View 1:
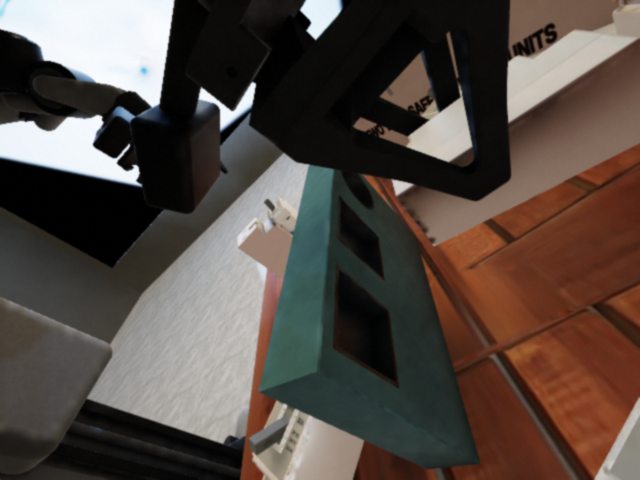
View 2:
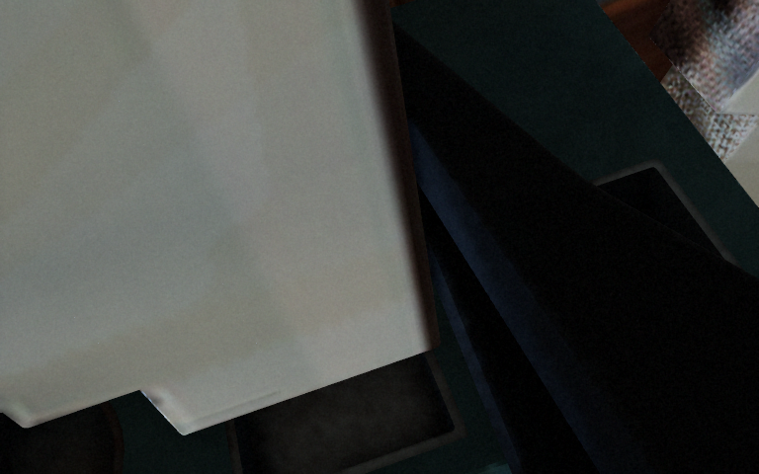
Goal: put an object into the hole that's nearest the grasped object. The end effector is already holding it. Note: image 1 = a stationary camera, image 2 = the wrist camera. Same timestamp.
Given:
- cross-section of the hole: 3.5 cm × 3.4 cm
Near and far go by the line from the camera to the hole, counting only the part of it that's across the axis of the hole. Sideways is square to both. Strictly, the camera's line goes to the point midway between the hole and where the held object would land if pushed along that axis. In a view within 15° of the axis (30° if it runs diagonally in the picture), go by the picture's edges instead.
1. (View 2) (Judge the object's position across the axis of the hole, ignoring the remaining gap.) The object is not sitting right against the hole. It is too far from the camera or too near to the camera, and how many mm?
Too near to the camera, by 1.9 mm.
